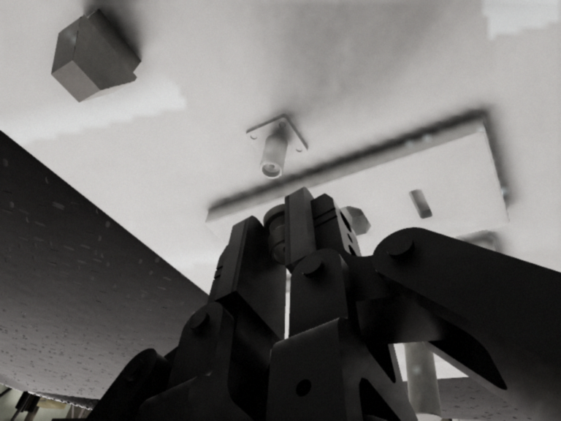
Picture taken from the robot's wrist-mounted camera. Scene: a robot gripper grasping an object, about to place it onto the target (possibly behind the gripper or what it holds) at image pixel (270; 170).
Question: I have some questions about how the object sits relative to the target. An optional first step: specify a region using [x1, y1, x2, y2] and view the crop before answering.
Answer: [220, 130, 350, 260]
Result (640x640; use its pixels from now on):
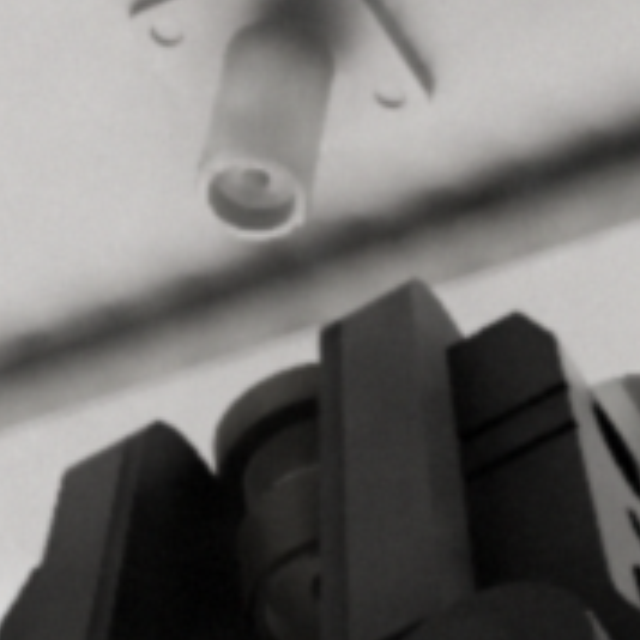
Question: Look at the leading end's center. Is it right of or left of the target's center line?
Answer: right
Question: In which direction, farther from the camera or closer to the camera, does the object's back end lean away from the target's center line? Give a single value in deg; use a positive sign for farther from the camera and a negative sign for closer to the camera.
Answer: -5
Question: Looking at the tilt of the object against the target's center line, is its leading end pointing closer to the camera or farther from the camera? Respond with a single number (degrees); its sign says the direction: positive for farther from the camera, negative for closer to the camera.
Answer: 5
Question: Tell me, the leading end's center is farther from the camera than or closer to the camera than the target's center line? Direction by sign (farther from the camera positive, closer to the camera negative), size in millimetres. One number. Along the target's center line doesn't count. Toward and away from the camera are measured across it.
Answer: 8.2
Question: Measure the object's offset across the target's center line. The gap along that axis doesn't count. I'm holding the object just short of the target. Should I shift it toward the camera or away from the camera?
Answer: I should shift it toward the camera.
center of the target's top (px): [251, 198]
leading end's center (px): [319, 433]
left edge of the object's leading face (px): [212, 434]
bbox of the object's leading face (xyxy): [212, 355, 424, 505]
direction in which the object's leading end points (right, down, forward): [-0.14, -0.71, 0.69]
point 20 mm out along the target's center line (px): [206, 411]
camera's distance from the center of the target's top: 13.5 cm
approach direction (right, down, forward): [0.12, -0.74, 0.66]
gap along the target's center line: 13.2 mm
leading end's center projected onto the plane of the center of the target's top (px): [340, 298]
